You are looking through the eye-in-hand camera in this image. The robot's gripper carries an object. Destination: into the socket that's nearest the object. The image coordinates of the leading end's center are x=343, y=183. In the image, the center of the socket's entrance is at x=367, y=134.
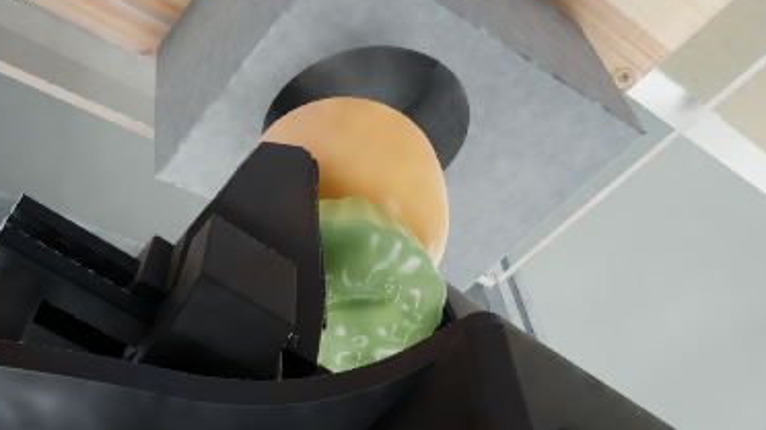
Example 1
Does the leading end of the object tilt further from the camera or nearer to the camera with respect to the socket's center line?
further

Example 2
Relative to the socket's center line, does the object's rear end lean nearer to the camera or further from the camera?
nearer
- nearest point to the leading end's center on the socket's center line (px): x=380, y=181

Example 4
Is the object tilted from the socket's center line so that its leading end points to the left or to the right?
right
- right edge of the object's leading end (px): x=439, y=165
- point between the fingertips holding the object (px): x=337, y=256

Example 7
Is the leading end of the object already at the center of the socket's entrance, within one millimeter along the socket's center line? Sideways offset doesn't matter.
no
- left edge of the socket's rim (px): x=264, y=158

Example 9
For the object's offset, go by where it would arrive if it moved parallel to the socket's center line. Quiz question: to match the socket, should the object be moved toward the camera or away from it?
Away from it

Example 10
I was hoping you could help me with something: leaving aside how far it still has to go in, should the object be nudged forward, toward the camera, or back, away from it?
back
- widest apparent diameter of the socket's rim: 211 px
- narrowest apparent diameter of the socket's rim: 158 px
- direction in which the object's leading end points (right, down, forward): [-0.03, -0.48, 0.88]
